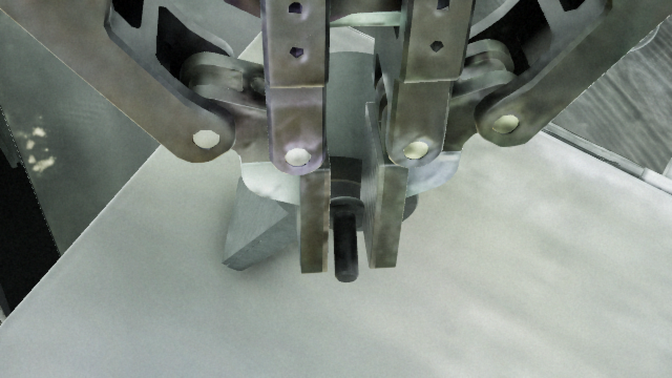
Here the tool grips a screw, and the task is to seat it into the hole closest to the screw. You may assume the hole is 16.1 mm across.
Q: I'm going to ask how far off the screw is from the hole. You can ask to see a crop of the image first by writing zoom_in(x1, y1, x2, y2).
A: zoom_in(250, 70, 470, 290)
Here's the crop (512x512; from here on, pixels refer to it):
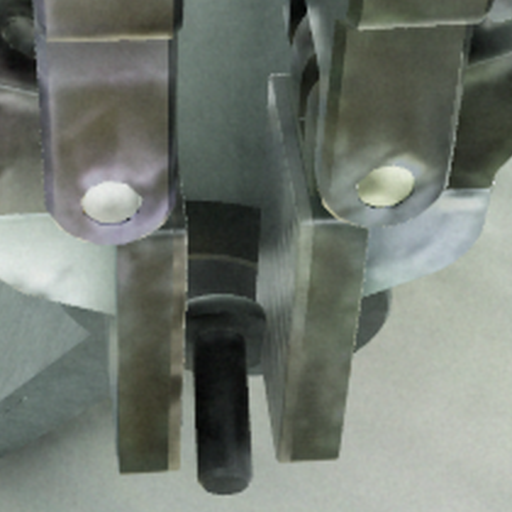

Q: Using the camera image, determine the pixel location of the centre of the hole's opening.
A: (217, 294)

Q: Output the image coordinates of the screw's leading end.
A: (217, 309)

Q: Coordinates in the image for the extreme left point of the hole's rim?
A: (149, 286)

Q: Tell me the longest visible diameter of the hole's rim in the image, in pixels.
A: 135 px

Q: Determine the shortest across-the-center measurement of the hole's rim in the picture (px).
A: 67 px

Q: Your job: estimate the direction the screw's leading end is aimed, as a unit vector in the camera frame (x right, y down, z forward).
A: [-0.04, -0.86, 0.51]

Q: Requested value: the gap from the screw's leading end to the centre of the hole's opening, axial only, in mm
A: 8.1 mm

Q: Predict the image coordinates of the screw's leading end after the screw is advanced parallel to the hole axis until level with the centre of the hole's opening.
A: (225, 247)

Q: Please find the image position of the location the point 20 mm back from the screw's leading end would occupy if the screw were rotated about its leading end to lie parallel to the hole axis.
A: (197, 471)

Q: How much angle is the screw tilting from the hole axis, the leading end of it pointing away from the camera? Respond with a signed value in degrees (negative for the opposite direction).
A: 1

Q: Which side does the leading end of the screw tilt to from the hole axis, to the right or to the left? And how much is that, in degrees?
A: left, 9°

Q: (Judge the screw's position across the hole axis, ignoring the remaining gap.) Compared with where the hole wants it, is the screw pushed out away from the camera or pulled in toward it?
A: Pulled in

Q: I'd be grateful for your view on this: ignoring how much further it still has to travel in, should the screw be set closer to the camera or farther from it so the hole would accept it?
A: farther
